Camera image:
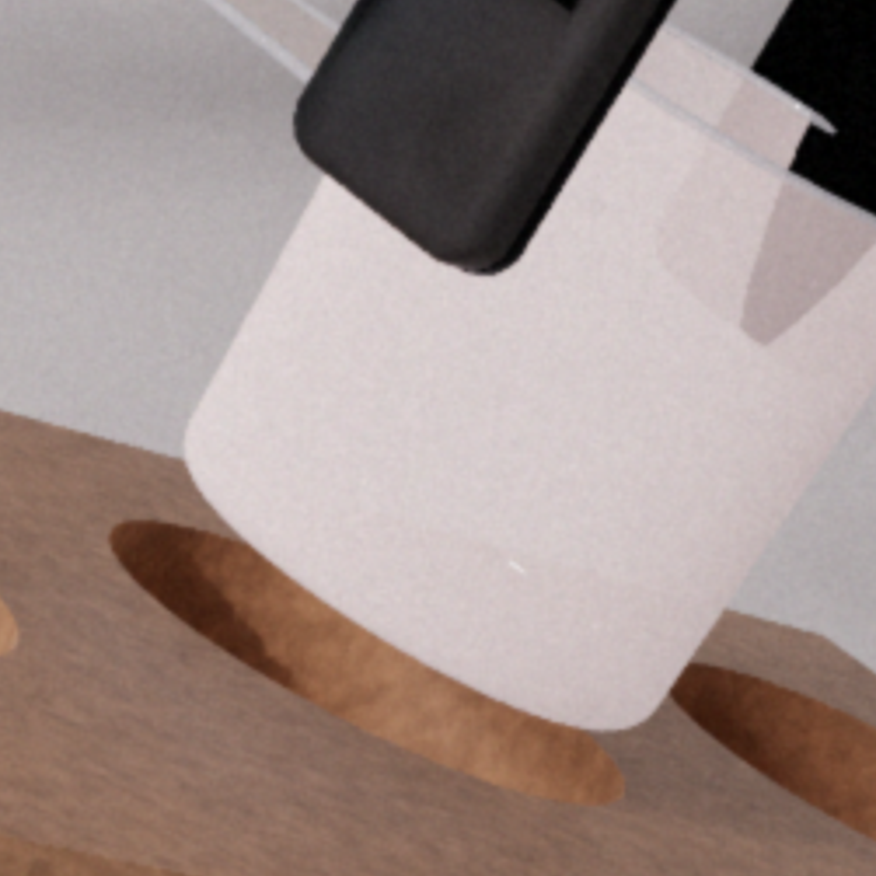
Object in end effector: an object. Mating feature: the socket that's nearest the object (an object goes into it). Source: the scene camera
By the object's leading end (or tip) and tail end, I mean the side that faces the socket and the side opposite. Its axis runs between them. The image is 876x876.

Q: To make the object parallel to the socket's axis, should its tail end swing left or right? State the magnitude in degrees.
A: left, 4 deg

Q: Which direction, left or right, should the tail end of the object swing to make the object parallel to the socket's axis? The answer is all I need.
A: left

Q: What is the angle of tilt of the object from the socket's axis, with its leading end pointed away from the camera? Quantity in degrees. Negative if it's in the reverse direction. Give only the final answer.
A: 0
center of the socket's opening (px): (368, 660)
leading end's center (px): (404, 595)
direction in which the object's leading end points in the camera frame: [-0.51, 0.83, 0.20]
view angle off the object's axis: 78 deg
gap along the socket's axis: 6.1 mm
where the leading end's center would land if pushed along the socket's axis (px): (370, 661)
